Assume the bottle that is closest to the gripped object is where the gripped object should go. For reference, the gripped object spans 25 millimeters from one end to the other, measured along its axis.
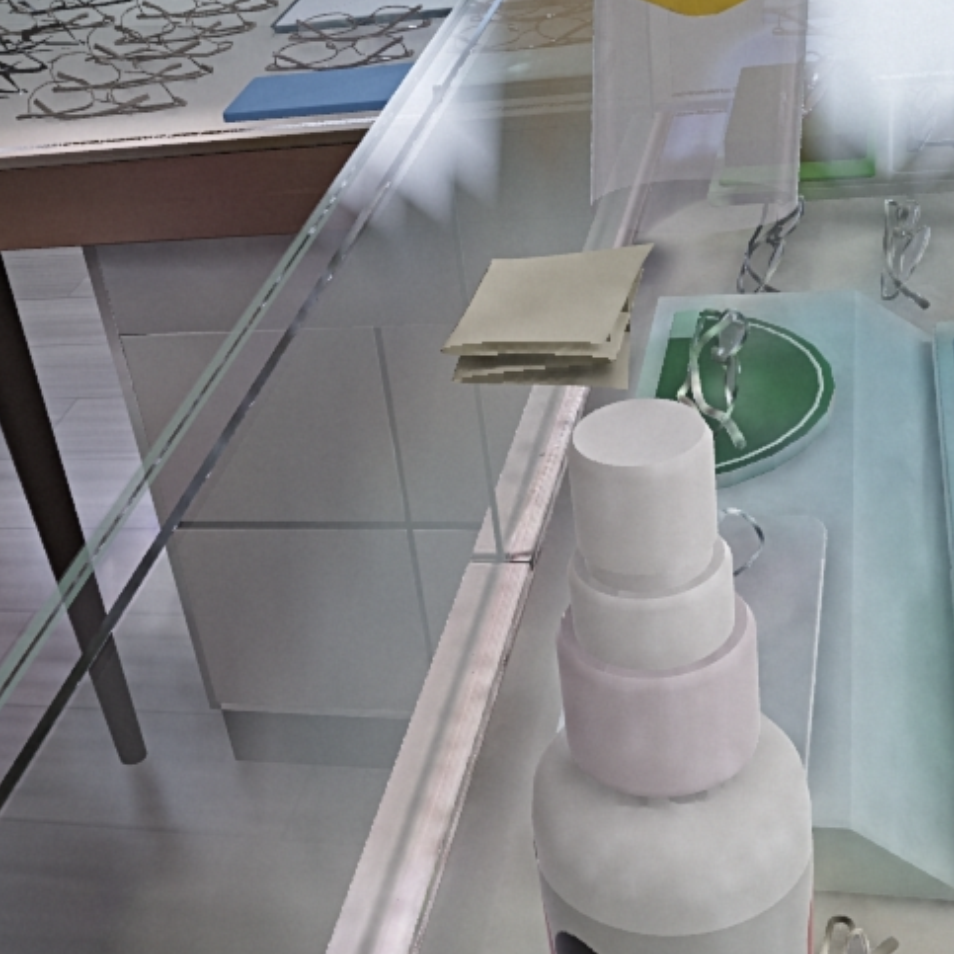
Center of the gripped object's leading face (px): [692, 204]
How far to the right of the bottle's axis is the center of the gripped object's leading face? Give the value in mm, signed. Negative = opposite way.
+6
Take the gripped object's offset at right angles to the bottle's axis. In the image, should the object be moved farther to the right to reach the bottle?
No
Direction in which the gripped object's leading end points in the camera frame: [0.08, 0.87, 0.49]
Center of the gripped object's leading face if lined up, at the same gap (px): [623, 223]
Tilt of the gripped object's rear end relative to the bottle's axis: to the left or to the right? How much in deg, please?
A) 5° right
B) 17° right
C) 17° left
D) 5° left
A
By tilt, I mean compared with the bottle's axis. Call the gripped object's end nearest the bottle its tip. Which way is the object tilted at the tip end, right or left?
Left
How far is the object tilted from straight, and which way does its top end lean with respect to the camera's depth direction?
7 degrees, top end away from the camera
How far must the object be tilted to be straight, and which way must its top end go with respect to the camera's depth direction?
7 degrees, top end toward the camera
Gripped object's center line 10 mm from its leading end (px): [697, 77]
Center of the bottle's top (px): [638, 430]
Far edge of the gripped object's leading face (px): [688, 179]
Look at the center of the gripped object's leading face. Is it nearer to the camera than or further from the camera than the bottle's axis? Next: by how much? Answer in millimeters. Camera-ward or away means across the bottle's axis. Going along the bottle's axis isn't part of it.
Further, 2 mm
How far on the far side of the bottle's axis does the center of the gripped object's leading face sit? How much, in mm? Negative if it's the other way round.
+2
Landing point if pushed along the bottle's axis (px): [701, 411]
